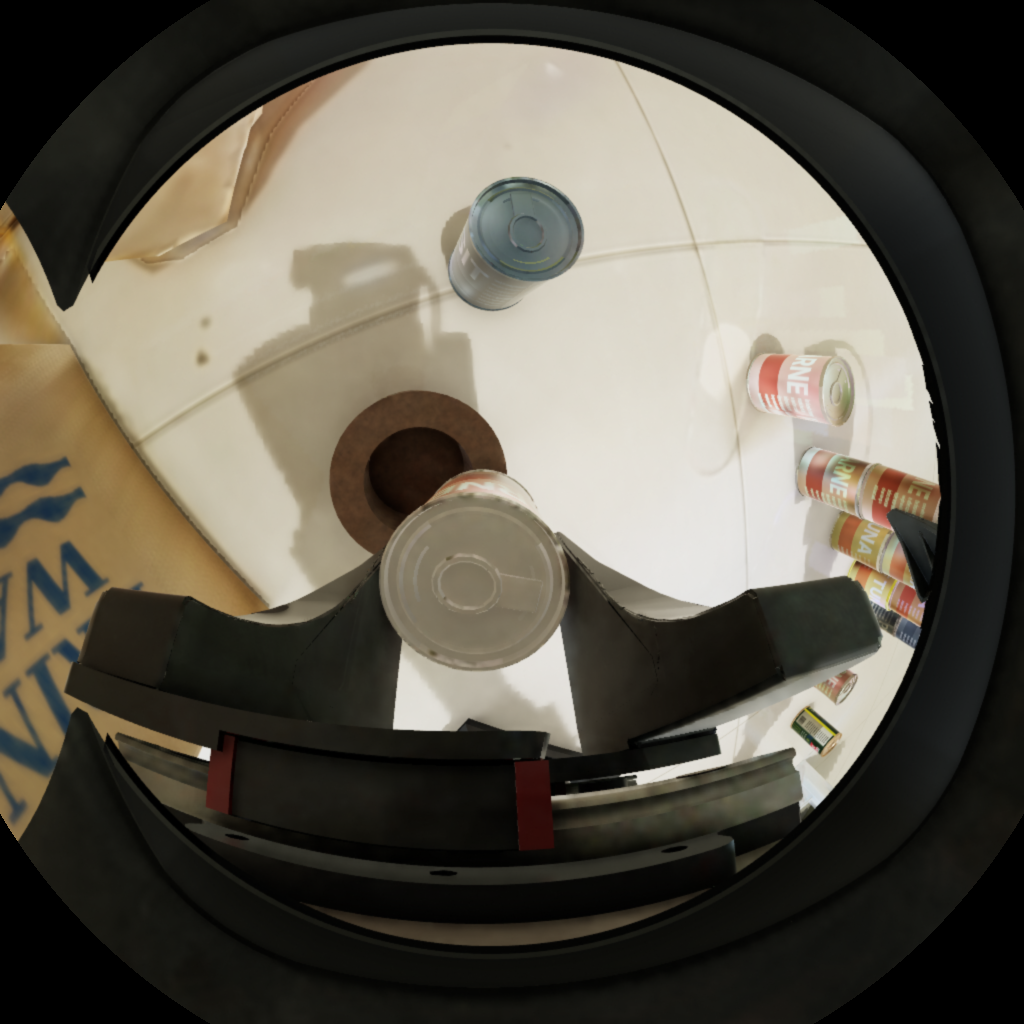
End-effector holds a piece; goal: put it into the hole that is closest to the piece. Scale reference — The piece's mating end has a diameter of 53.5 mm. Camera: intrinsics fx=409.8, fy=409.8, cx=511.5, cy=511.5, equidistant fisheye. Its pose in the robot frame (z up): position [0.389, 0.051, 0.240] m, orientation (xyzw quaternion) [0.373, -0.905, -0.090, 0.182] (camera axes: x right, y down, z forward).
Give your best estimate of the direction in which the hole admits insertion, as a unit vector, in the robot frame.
[0.00, 0.00, -1.00]

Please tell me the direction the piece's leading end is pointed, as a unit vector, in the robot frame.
[-0.25, -0.06, -0.97]

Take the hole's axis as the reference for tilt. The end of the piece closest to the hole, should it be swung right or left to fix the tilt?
It should be swung left.

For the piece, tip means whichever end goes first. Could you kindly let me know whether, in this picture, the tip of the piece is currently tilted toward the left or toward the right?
The tip is tilted toward the right.

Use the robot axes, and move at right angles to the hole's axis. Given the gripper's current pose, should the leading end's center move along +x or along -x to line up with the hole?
+x

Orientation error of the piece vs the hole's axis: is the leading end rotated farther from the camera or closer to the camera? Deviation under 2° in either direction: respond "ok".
Farther

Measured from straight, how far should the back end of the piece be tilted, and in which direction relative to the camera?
12°, away from the camera

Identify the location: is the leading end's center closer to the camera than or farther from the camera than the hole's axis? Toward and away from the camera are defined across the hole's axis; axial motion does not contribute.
Farther

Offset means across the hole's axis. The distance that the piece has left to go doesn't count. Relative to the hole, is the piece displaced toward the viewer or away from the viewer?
Away from the viewer

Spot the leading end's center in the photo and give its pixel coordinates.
[482, 527]

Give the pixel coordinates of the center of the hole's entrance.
[419, 483]

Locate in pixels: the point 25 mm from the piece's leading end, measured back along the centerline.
[480, 540]

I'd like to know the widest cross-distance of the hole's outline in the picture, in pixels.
111

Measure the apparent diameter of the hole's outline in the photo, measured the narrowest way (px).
107

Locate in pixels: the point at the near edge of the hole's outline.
[397, 431]

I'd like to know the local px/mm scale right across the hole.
2.0

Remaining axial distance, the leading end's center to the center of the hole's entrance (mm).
Hard to tell from nearly end-on: roughly 20 to 42 mm. A side view would help.

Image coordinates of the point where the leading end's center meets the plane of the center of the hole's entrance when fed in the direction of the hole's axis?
[471, 509]

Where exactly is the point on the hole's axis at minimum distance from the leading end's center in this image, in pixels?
[422, 498]
